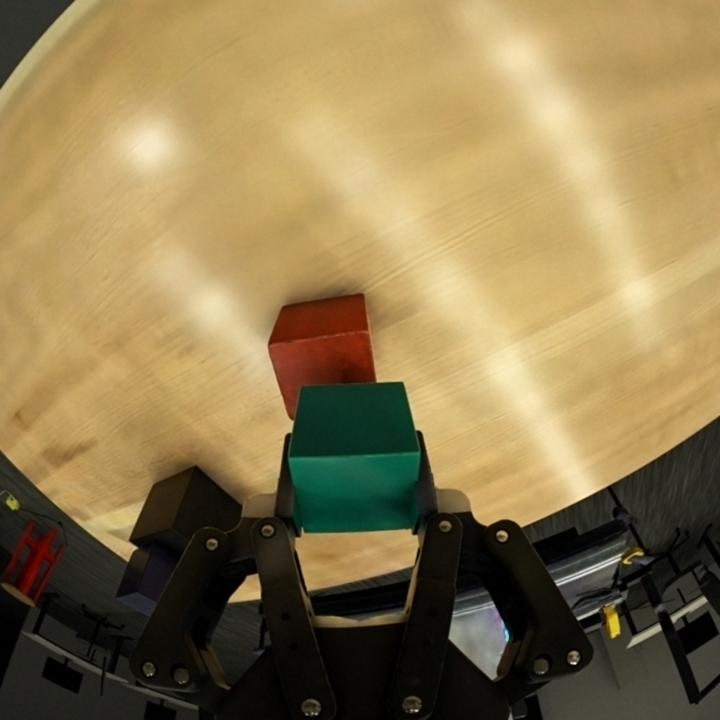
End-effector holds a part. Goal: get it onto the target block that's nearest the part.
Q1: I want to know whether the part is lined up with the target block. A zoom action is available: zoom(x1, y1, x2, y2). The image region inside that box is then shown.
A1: zoom(210, 230, 540, 560)
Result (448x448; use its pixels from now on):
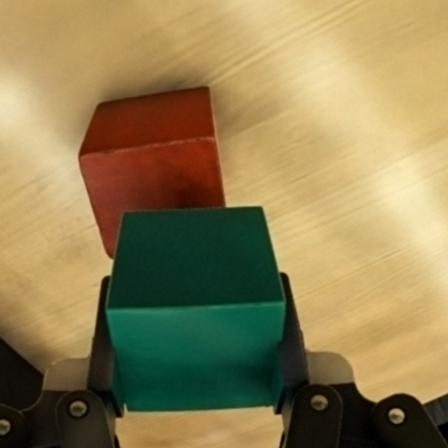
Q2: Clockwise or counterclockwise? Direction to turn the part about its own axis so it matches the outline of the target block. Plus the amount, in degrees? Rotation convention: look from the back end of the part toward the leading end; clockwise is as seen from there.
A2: 6.3 deg counterclockwise
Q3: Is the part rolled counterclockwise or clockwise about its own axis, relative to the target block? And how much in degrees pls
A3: 6.3 deg clockwise
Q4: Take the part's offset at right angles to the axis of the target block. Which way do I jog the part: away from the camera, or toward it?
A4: toward
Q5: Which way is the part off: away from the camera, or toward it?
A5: away
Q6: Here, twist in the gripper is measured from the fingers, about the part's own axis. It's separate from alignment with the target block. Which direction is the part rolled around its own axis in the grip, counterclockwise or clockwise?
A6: counterclockwise
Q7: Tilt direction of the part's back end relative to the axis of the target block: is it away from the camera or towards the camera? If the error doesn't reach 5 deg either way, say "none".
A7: none
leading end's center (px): [195, 264]
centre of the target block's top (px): [157, 205]
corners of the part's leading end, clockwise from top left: [120, 210], [264, 203], [260, 309], [136, 314]
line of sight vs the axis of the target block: 34.2 deg
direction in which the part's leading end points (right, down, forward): [-0.03, -0.49, 0.87]
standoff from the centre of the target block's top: 26.9 mm
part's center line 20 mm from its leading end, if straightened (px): [196, 306]
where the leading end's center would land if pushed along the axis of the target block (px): [195, 217]
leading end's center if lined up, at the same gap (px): [153, 250]
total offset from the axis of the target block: 15.2 mm
